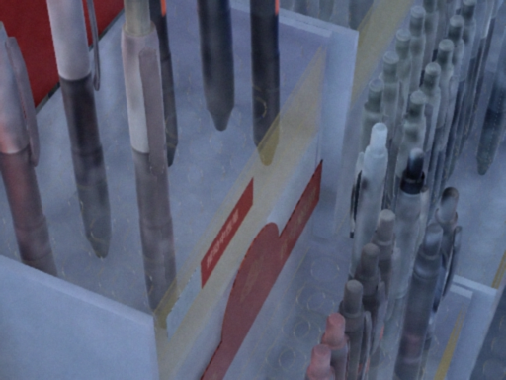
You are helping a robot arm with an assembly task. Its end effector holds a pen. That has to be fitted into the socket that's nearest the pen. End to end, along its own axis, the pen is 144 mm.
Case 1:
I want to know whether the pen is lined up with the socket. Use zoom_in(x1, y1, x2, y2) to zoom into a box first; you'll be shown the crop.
zoom_in(160, 60, 270, 170)
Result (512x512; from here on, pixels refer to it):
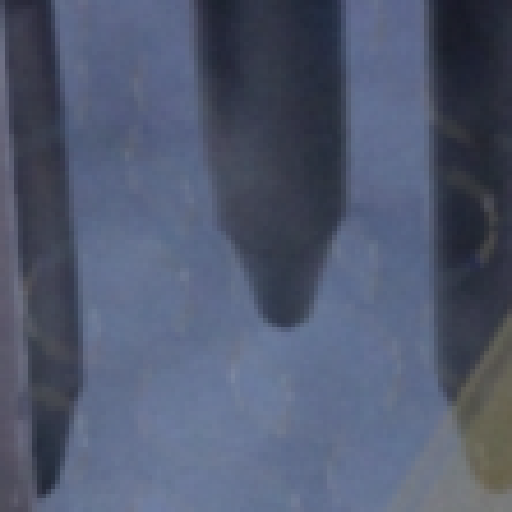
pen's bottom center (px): [286, 317]
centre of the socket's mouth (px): [317, 363]
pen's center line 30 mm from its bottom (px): [269, 42]
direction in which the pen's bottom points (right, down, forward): [0.02, 0.59, 0.81]
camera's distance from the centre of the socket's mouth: 36.2 cm
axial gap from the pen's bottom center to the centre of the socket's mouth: 4.0 mm
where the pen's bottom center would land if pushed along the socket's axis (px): [285, 355]
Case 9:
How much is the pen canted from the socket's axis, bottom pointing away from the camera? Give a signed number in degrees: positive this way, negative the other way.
5
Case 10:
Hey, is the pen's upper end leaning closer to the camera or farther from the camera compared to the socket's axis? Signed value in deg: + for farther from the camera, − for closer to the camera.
-5
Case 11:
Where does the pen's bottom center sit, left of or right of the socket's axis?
left
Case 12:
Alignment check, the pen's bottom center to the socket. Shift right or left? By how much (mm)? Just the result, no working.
right, 2.4 mm
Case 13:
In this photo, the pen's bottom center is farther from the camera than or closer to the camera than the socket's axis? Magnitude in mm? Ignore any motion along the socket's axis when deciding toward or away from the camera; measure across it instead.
farther, 0.7 mm
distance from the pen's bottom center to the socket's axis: 2.5 mm
